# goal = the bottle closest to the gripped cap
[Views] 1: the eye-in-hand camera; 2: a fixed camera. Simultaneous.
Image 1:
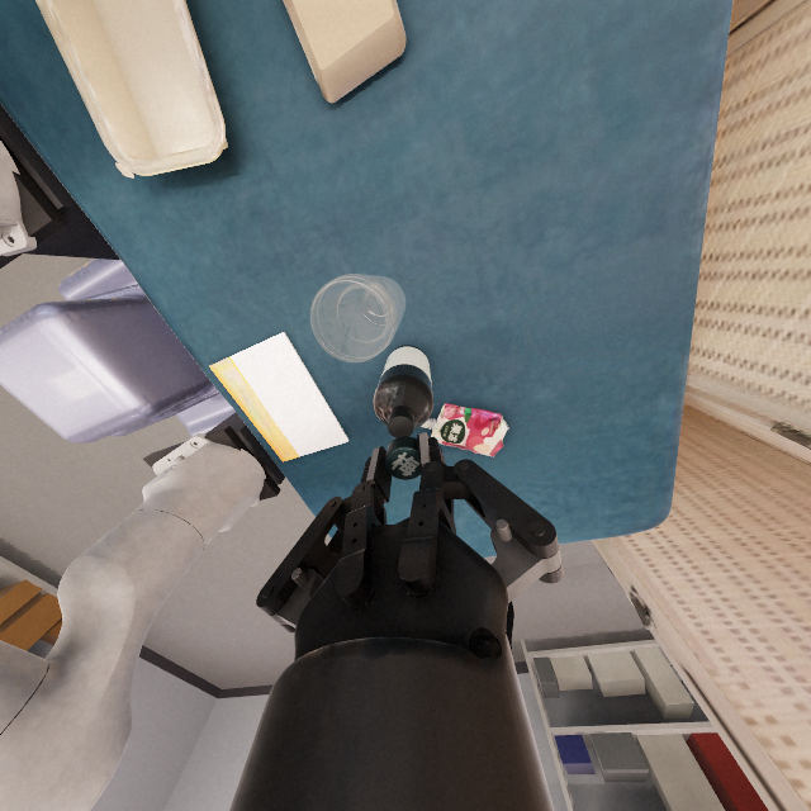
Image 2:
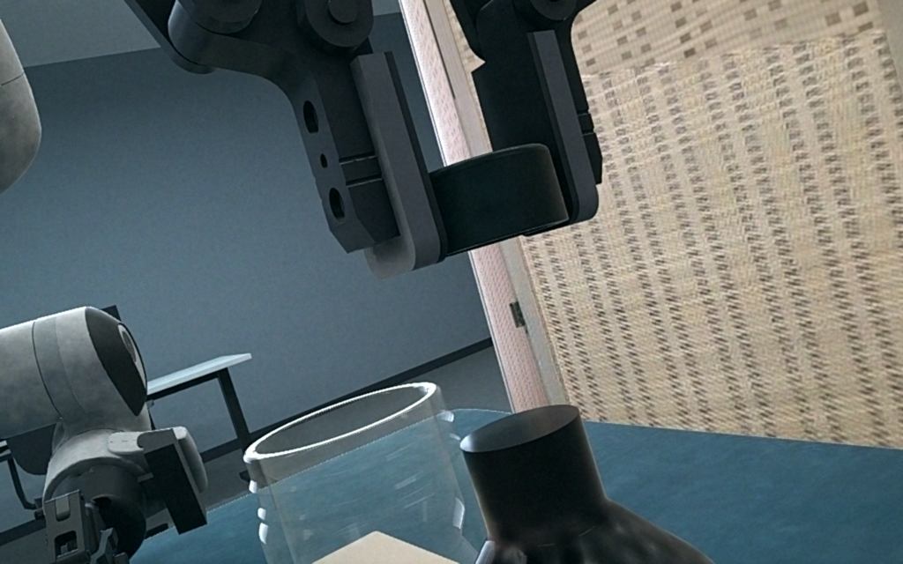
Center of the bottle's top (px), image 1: (400, 427)
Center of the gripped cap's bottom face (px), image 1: (405, 452)
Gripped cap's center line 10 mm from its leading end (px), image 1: (405, 460)
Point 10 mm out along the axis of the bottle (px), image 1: (399, 433)
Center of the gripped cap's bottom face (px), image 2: (494, 242)
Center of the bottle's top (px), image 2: (519, 427)
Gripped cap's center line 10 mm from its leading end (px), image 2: (479, 192)
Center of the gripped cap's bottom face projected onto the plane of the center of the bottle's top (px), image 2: (549, 416)
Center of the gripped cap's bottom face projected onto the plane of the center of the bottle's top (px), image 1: (407, 427)

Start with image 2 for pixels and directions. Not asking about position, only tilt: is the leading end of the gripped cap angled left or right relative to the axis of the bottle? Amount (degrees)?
1.1 degrees left

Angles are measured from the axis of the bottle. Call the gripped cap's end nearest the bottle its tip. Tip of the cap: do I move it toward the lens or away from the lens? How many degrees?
Away from the lens, 2.1°

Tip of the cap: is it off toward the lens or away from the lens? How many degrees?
Toward the lens, 2.1°
